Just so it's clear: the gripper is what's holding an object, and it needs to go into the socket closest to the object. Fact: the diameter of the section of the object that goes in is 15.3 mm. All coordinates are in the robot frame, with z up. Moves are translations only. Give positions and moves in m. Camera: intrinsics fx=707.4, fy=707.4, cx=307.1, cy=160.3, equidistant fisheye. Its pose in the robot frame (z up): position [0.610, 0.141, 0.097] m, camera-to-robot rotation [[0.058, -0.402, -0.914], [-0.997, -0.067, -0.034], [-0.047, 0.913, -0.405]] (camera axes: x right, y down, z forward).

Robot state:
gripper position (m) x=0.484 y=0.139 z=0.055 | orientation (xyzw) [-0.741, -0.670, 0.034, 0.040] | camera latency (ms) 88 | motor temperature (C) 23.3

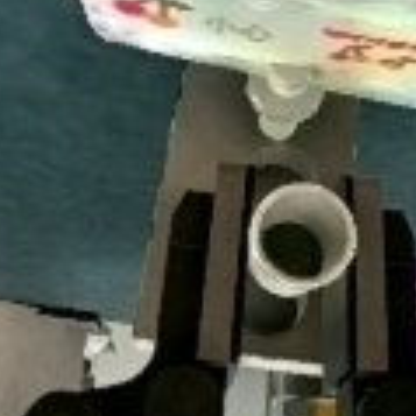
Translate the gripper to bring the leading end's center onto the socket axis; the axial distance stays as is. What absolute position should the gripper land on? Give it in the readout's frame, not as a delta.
x=0.484 y=0.139 z=0.055
